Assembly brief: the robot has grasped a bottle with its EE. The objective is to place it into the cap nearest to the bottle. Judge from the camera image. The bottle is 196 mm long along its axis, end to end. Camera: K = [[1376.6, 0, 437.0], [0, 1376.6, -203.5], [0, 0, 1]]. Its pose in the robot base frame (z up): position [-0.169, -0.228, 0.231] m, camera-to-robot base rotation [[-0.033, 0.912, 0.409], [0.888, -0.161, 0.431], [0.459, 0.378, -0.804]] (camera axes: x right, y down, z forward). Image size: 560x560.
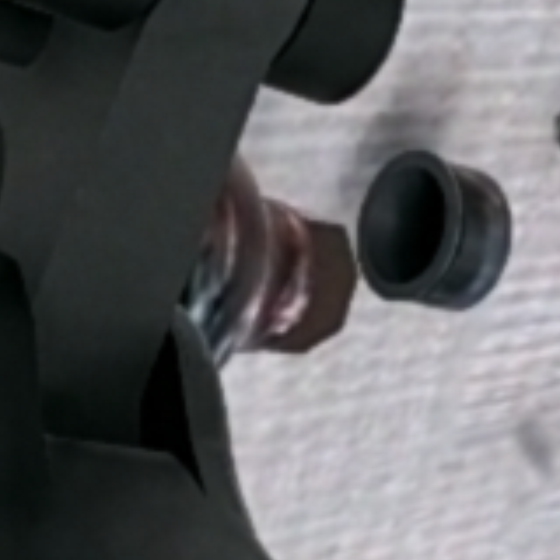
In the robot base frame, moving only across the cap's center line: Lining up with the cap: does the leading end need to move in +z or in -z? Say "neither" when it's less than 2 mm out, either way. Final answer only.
-z
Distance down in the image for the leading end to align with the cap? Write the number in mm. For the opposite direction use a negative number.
-14.6
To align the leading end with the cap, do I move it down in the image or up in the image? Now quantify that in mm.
Up, 14.6 mm
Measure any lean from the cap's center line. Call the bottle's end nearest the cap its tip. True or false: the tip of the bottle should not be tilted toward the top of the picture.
True
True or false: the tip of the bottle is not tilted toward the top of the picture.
False
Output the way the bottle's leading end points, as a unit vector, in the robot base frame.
[0.59, 0.79, -0.17]
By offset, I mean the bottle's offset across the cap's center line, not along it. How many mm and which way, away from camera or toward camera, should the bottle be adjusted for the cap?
13.2 mm away from the camera.
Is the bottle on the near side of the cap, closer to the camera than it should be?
Yes
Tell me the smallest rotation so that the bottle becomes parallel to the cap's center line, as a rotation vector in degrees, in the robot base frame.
[8, -5, 2]
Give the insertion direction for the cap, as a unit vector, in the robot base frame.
[0.57, 0.82, -0.01]
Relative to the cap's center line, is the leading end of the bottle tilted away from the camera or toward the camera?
Away
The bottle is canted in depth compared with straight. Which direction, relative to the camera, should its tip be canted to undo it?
Toward the camera
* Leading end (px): (307, 280)
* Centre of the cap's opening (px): (405, 224)
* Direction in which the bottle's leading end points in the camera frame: [0.60, 0.35, 0.72]
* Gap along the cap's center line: 32.2 mm
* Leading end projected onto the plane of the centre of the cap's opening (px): (431, 308)
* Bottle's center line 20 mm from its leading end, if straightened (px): (220, 261)
